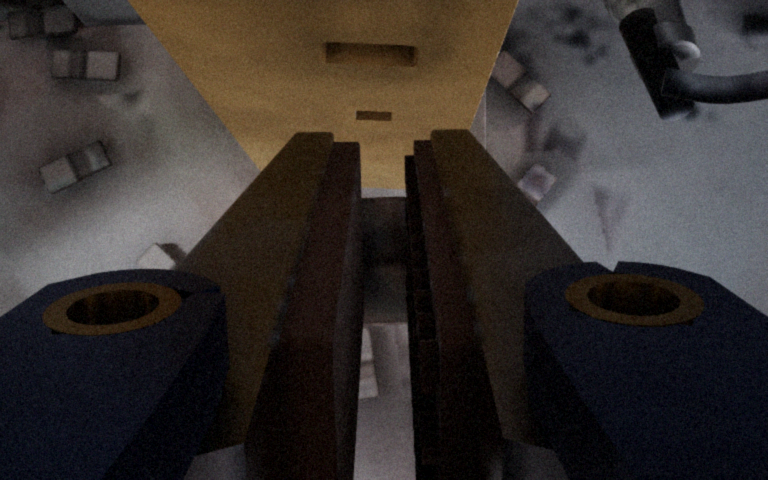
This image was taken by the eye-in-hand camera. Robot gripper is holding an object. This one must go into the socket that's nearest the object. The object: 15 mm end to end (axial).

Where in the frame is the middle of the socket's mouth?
(368, 54)

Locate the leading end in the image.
(381, 198)

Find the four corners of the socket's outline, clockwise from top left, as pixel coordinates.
(314, 41), (421, 45), (418, 66), (320, 62)

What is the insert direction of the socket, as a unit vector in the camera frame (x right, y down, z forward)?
[0.05, -0.99, 0.11]

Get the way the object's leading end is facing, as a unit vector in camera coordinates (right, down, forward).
[-0.04, -0.99, 0.13]

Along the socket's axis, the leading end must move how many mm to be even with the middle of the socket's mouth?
17.0 mm

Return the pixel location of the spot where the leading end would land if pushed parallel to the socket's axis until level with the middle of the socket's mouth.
(387, 63)

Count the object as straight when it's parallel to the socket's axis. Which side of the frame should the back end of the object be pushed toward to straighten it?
Left

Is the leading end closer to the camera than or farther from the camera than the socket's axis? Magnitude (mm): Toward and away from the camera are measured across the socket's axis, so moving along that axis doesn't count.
farther, 2.9 mm

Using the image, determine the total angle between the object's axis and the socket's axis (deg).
4.9°
